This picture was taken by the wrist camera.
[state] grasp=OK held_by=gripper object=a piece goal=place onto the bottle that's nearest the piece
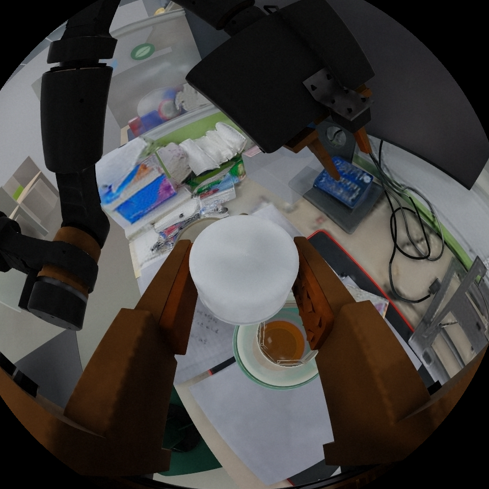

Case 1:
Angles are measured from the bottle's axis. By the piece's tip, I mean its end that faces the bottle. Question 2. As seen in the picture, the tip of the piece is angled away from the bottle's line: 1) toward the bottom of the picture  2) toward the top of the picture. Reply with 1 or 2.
1
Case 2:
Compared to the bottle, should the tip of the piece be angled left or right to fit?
Right.
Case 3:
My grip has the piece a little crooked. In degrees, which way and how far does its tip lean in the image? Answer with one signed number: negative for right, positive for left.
8.8°
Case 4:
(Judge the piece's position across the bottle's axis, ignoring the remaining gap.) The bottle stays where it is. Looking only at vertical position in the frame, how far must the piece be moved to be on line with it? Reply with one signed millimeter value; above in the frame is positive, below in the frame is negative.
-17 mm
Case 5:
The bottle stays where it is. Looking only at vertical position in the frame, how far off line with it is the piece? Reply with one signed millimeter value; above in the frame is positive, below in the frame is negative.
+17 mm
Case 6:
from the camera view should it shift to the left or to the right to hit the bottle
to the right
